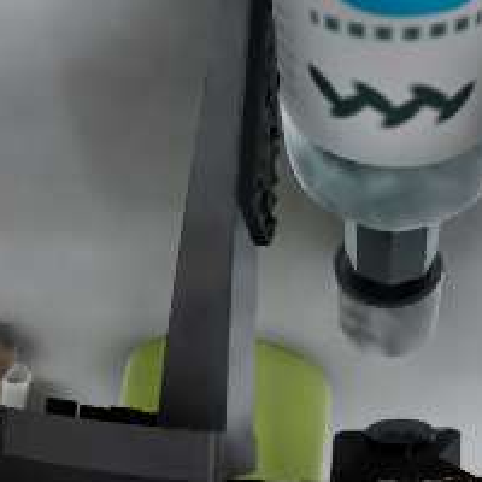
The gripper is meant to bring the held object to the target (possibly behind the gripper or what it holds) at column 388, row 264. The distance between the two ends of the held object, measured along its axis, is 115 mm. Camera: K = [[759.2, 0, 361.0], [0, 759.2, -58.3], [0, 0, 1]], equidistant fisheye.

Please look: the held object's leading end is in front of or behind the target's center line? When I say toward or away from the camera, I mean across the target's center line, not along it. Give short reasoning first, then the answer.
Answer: Leading end at [391, 251], target at [388, 264]
Gap along the axis ≈ 7.4 mm
Pushed straight in, it lands at [390, 271]
Its miss has a component of 6.6 px toward the viewer
Scale that way ≈ 3.45 px/mm
Offset = 6.6 / 3.45 = 1.9 mm
=> in front

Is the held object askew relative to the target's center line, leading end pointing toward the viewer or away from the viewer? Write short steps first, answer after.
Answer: If it were straight, the held object would be seen about 39° from end-on
It's seen about 41° from end-on
Its rear end leans 41 - 39 = 2° away from the viewer, so its leading end points toward the viewer
=> toward

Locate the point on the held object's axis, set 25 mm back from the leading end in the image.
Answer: [393, 168]

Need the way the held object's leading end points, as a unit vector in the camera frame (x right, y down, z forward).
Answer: [0.01, 0.90, 0.44]

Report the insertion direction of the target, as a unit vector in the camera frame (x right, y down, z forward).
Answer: [0.00, 0.88, 0.47]

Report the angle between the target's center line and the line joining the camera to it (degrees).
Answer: 38

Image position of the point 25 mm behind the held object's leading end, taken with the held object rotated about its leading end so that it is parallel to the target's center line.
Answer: [394, 171]

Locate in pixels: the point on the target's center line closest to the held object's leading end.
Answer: [389, 244]
